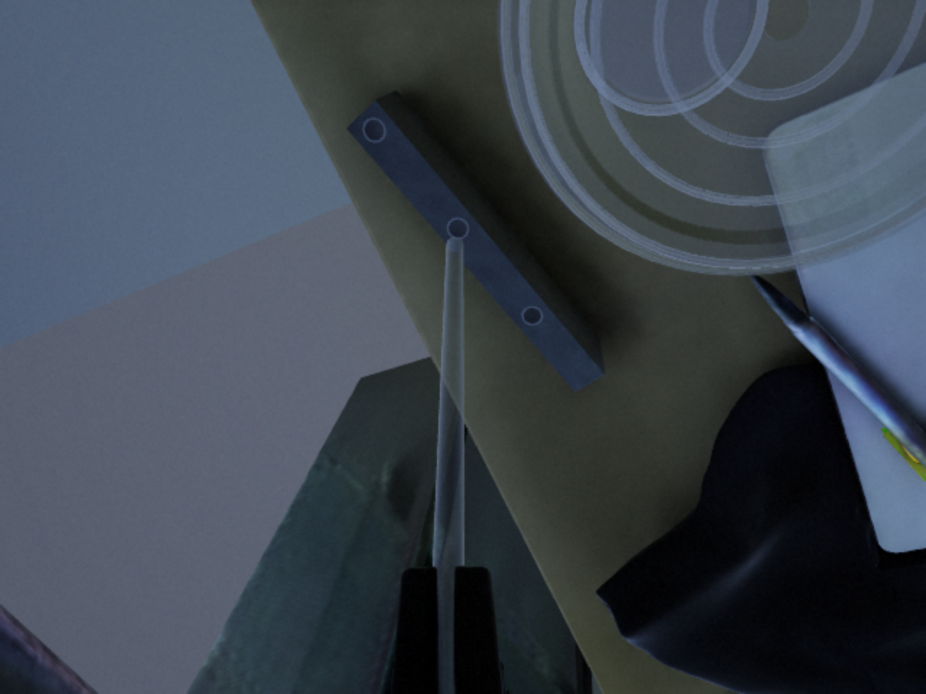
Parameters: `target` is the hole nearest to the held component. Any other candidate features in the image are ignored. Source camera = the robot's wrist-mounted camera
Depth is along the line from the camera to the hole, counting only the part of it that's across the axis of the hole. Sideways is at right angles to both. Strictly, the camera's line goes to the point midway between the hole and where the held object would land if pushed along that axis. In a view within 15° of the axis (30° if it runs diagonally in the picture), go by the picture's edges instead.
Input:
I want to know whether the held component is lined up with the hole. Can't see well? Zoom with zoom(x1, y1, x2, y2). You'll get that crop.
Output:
zoom(390, 170, 540, 320)
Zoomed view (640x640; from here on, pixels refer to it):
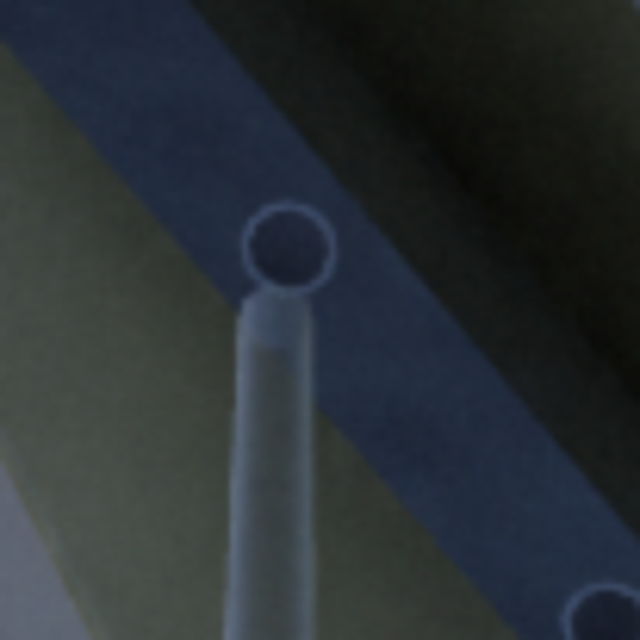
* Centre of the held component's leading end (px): [275, 317]
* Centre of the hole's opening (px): [289, 249]
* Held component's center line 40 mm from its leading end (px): [270, 594]
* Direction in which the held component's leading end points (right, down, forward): [0.00, -0.62, 0.78]
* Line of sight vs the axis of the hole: 19°
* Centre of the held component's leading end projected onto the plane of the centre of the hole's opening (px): [282, 302]
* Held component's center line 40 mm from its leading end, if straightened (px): [193, 509]
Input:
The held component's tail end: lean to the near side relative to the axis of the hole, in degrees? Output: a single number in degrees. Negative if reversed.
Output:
-6
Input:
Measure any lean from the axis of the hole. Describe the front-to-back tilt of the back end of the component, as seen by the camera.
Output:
Leaning away from the camera
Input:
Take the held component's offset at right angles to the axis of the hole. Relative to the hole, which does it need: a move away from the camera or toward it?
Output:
toward
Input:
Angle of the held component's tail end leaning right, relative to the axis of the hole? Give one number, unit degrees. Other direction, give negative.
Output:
11
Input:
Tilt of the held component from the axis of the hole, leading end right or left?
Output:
Left
